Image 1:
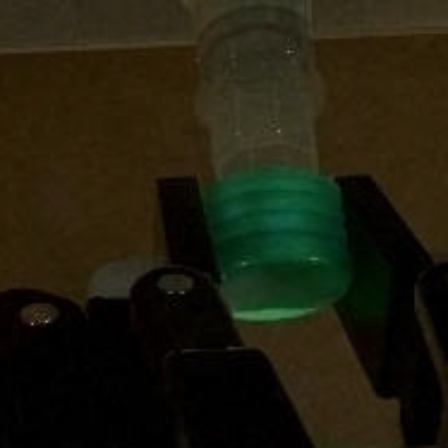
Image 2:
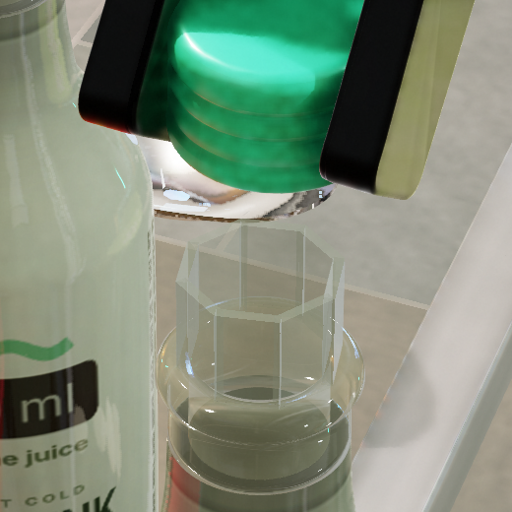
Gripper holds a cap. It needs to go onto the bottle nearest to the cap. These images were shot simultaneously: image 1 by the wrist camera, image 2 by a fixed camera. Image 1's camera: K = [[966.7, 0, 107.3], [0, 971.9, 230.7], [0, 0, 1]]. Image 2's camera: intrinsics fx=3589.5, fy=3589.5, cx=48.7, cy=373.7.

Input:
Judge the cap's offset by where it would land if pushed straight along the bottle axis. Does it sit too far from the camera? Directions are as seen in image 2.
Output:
Yes.
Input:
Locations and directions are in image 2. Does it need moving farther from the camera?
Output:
No.
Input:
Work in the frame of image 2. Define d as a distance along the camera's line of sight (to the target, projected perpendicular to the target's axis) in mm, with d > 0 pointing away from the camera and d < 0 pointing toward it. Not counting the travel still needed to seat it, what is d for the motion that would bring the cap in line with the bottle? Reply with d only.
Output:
-10.5
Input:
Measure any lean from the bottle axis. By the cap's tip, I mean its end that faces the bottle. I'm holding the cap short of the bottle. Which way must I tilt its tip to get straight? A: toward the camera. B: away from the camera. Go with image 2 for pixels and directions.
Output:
A
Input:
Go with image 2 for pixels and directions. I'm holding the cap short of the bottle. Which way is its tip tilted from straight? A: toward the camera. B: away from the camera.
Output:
B
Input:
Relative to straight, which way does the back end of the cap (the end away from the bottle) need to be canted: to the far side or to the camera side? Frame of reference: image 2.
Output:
Far side
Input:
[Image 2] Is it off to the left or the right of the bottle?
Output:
right
